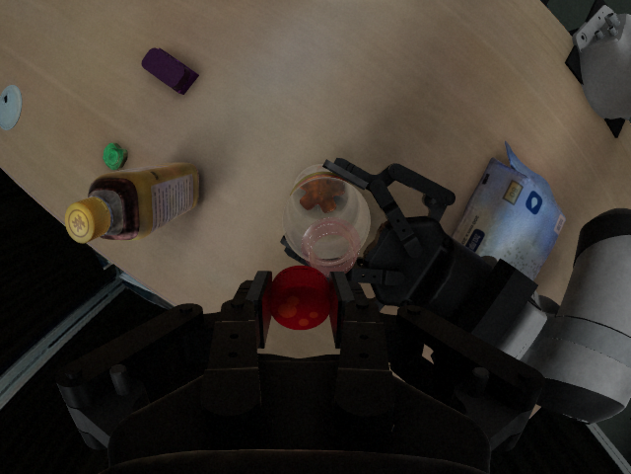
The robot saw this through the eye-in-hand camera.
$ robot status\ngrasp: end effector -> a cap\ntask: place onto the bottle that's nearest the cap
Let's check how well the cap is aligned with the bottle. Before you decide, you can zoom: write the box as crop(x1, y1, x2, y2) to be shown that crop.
crop(190, 190, 400, 400)
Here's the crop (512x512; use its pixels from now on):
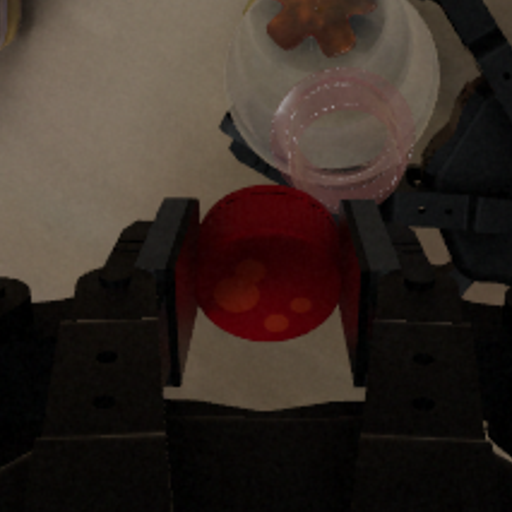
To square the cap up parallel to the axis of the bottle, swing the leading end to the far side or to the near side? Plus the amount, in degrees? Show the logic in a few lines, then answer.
Leading end at [268, 243]
10 mm back along its center line: [268, 273]
If it were straight, that would be at [267, 264]
The difference has a component of 9.2 px to the far side
At about 4.52 px/mm, that's 9.2 / 4.52 = 2.0 mm
Its tail end leans asin(2.0 / 10) = 12° that way, so its leading end points to the near side
Answer: 12° to the far side
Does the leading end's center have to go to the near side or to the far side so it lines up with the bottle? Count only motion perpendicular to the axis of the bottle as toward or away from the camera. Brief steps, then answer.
Leading end at [268, 243], bottle at [347, 160]
Gap along the axis ≈ 6.5 mm
Pushed straight on, it lands at [268, 230]
Its miss has a component of 62.7 px to the far side
Scale that way ≈ 4.38 px/mm
Offset = 62.7 / 4.38 = 14.3 mm
Answer: near side
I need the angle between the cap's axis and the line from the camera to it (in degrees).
37
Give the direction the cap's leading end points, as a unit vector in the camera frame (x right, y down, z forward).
[-0.04, -0.47, 0.88]
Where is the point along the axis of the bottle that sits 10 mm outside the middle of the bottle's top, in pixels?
[351, 177]
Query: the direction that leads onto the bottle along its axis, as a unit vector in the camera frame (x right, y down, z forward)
[-0.03, -0.28, 0.96]
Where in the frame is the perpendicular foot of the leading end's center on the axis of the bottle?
[349, 171]
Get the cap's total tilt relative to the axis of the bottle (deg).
12
